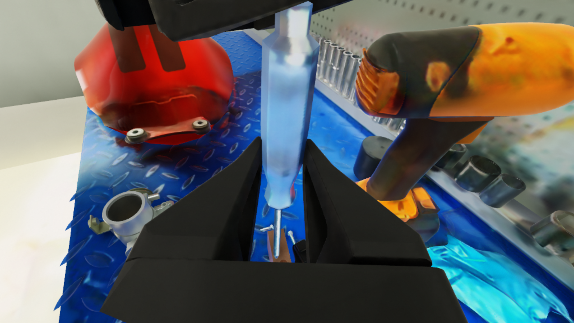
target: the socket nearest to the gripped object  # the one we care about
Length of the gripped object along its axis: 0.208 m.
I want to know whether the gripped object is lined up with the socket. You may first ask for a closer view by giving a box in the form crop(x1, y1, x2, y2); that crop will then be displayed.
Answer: crop(230, 200, 330, 300)
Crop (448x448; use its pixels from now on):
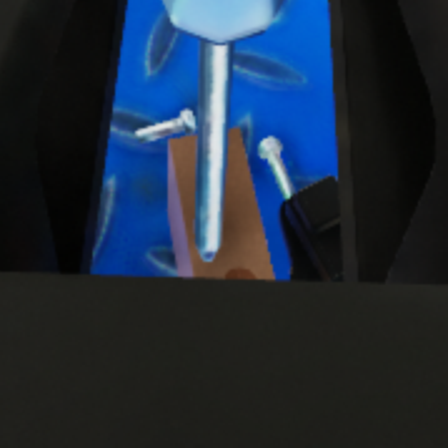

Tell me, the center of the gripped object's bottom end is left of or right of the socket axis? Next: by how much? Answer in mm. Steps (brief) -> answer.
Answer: Leading end at [207, 257], socket at [241, 281]
Gap along the axis ≈ 0.1 mm
Pushed straight in, it lands at [207, 257]
Its miss has a component of 36.5 px left
Scale that way ≈ 4.58 px/mm
Offset = 36.5 / 4.58 = 8.0 mm
Answer: 8.0 mm left

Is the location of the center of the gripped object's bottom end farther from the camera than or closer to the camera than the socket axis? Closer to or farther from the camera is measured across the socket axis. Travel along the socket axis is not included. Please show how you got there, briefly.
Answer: Leading end at [207, 257], socket at [241, 281]
Gap along the axis ≈ 0.1 mm
Pushed straight in, it lands at [207, 257]
Its miss has a component of 18.7 px farther from the camera
Scale that way ≈ 4.69 px/mm
Offset = 18.7 / 4.69 = 4.0 mm
Answer: farther

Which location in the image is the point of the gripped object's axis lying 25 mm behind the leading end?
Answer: [210, 207]

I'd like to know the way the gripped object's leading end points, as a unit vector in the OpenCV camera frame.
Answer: [-0.06, 0.71, 0.70]

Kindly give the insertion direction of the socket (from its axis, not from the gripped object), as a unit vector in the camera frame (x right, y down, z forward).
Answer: [-0.07, 0.71, 0.70]
